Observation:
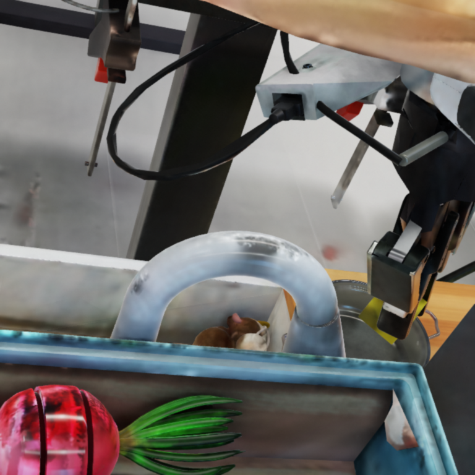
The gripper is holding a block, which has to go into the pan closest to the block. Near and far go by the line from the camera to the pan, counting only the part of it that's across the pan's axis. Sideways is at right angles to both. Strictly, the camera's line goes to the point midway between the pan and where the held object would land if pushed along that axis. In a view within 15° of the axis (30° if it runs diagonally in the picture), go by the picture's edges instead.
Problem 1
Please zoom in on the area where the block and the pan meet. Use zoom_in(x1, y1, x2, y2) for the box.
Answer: zoom_in(245, 245, 475, 475)
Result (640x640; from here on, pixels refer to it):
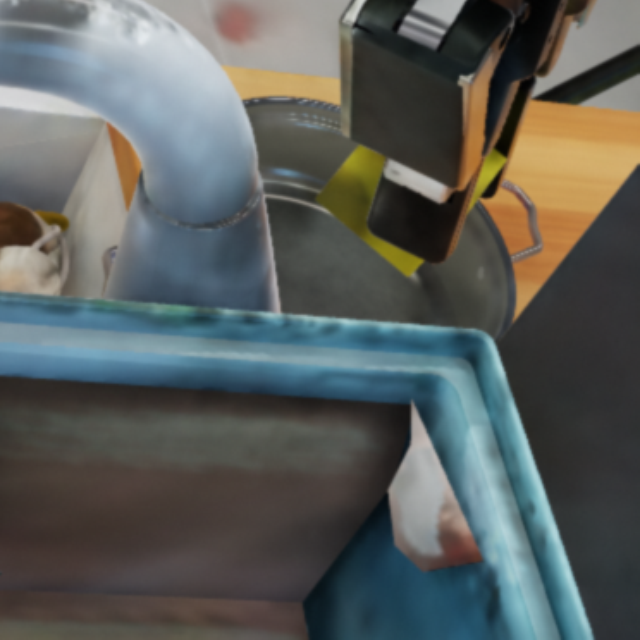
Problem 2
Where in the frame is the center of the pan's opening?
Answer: (342, 233)
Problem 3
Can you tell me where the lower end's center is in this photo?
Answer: (382, 211)
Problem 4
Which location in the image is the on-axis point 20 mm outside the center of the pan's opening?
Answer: (372, 184)
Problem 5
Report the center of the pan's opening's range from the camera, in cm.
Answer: 63.2 cm
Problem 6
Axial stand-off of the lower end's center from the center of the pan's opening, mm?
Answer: 18.6 mm
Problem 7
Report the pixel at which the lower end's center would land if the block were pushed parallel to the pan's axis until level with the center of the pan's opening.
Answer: (354, 256)
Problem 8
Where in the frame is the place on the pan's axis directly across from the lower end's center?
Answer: (370, 188)
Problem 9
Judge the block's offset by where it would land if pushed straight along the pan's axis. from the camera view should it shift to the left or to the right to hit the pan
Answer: to the left
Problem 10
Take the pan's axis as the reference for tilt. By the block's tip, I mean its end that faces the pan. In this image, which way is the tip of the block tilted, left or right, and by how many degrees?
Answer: Left, 7 degrees
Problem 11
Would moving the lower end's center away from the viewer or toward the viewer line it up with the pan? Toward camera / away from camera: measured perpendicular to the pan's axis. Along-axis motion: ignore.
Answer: away
